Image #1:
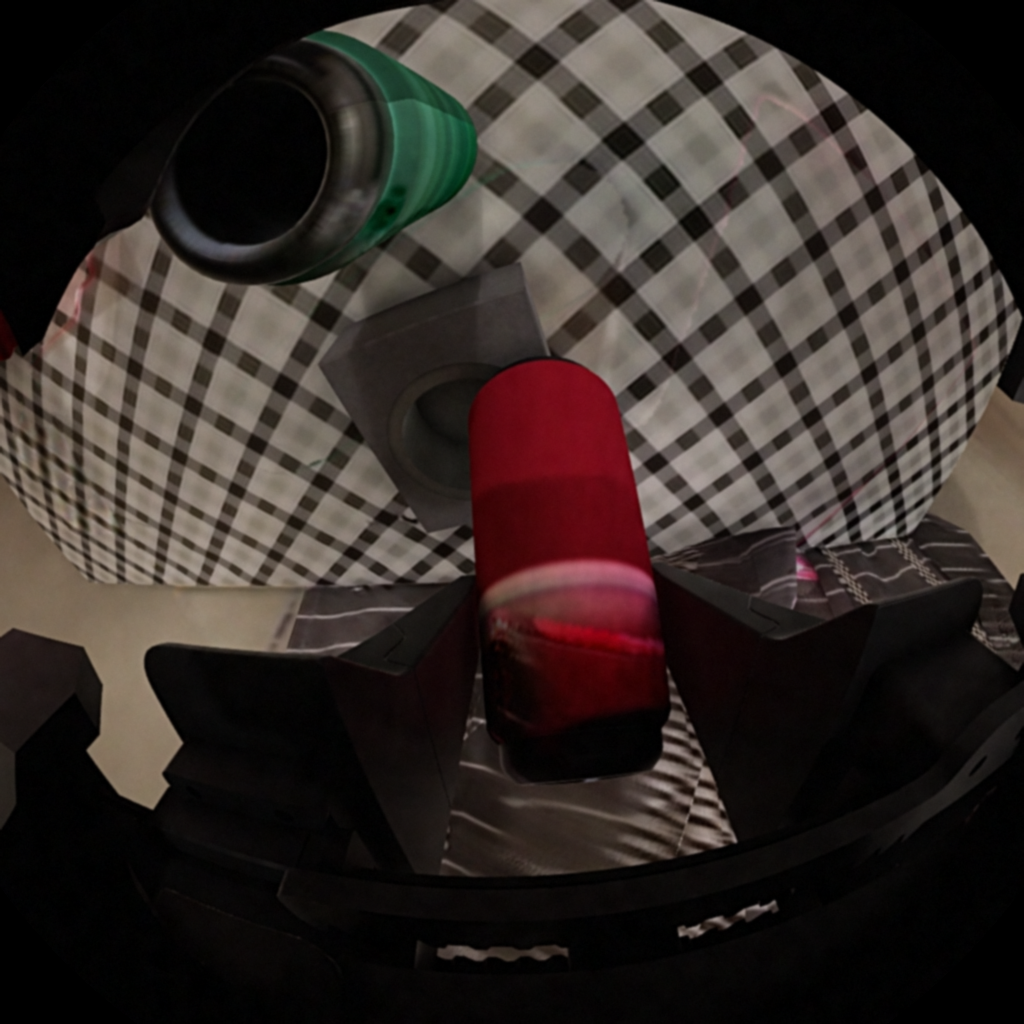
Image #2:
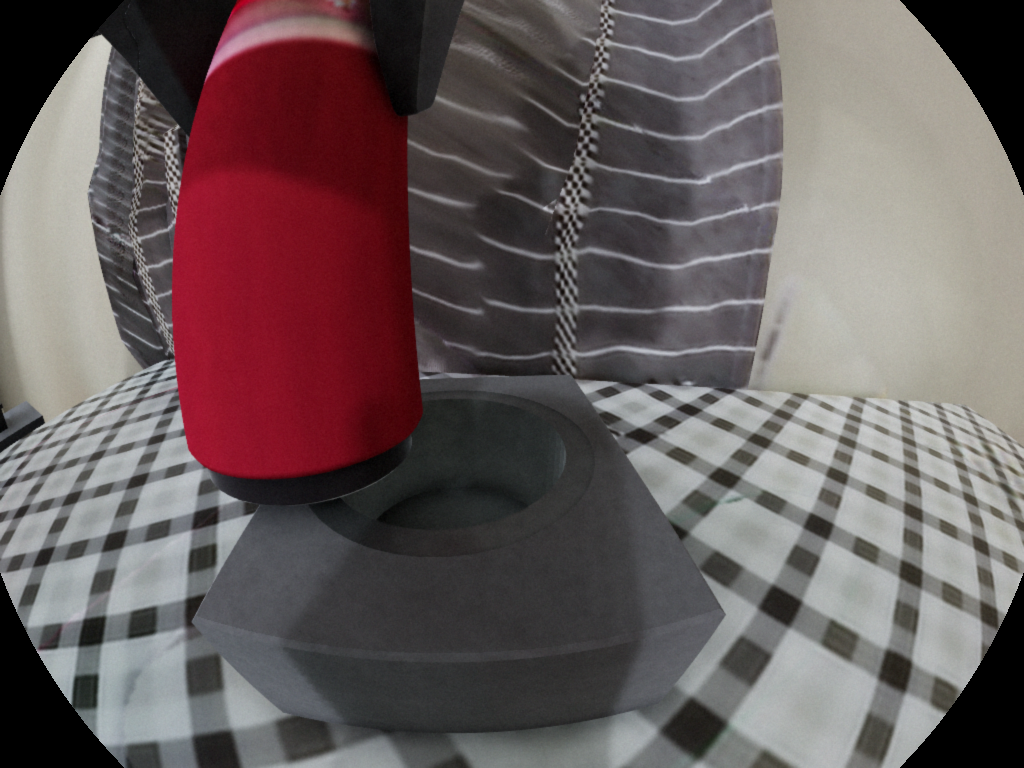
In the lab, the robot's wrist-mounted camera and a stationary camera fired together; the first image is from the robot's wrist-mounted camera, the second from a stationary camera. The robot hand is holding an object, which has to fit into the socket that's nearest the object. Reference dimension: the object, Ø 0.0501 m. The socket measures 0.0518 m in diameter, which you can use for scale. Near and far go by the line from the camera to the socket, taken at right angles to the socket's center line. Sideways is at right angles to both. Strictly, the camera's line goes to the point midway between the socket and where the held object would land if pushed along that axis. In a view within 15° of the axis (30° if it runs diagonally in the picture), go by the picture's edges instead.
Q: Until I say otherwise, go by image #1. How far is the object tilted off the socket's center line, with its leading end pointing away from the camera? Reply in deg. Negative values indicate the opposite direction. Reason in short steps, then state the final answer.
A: If it were straight, the object would be seen about 33° from end-on
It's seen about 40° from end-on
Its tail end leans 40 - 33 = 7° away from the camera, so its leading end points toward the camera
Answer: -7
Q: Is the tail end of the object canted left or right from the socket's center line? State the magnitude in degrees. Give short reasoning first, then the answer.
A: Leading end at [542, 408]
50 mm back along its center line: [557, 527]
If it were straight, that would be at [556, 513]
The difference has a component of 2.7 px right
At about 3.76 px/mm, that's 2.7 / 3.76 = 0.7 mm
Its tail end leans asin(0.7 / 50) = 1° that way, so its leading end points left
Answer: Right, 1 degree
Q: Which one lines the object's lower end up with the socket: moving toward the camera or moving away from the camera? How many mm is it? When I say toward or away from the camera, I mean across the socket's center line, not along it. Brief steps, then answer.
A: Image #1: leading end at [542, 408], socket at [471, 439]
Image #2: leading end at [309, 451], socket at [445, 447]
Let g be the gap along the axis, d the offset away from image #1's camera, and s the offset to the right in image #1
s ≈ 25.5 mm
In image #1 it looks -12.7 mm out along the axis: 0.6 g + 0.8 d - 0.11 s = -12.7
In image #2 it looks 0.8 mm out along the axis: 0.86 g + 0.47 d + 0.2 s = 0.8
Solving: g = 3.0 mm, d = -14.6 mm
Answer: Away, 14.6 mm
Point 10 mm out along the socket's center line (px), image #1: [470, 456]
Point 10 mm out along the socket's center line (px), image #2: [442, 405]
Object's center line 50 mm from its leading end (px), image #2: [292, 203]
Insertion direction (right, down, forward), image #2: [-0.01, 0.93, 0.37]
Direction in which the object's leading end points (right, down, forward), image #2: [-0.01, 0.97, 0.26]
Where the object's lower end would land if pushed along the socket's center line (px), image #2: [312, 464]
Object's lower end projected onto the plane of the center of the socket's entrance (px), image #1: [541, 403]
